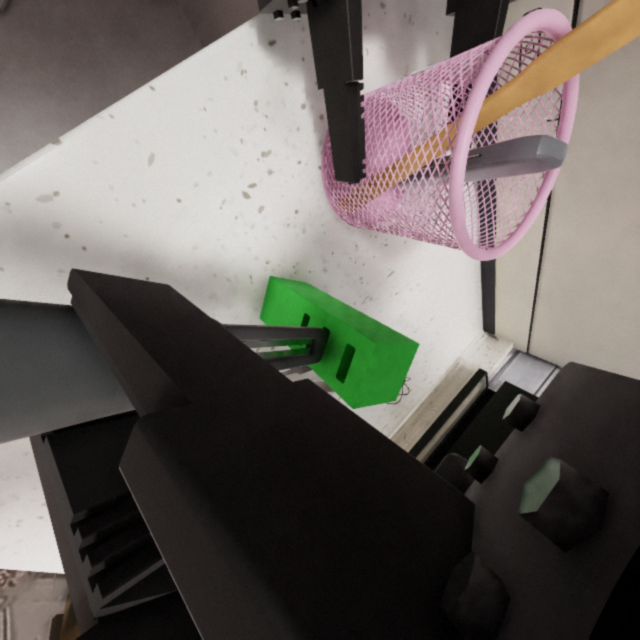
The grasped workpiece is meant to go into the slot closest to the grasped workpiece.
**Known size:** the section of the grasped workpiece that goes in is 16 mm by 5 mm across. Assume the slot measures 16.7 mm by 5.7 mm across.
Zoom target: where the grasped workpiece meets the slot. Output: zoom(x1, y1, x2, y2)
zoom(220, 280, 370, 430)
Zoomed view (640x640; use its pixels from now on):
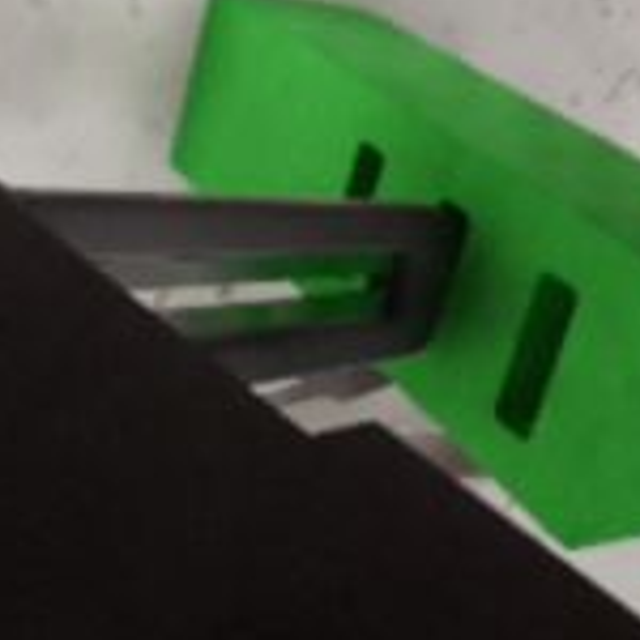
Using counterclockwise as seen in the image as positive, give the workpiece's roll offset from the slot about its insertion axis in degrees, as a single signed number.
14
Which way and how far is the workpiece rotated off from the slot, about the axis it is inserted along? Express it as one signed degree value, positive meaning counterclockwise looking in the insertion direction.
+14°
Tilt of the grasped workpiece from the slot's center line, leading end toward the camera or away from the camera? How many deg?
Away, 22 degrees
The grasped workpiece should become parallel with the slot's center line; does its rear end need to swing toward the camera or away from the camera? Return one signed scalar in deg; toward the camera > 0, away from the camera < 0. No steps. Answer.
-22
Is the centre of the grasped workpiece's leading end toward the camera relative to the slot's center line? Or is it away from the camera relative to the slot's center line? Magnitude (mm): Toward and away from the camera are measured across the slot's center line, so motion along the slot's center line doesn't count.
Toward, 0.3 mm
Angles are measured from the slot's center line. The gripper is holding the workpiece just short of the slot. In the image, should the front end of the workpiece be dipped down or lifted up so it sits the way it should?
down
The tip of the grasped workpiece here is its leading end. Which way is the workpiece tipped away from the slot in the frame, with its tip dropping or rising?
rising
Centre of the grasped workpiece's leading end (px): [428, 276]
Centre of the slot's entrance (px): [435, 276]
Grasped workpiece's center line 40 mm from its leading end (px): [171, 297]
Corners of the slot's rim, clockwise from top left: [442, 195], [472, 216], [428, 357], [400, 332]
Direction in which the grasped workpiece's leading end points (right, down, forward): [0.50, 0.04, 0.86]
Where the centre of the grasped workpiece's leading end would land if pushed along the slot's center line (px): [436, 276]
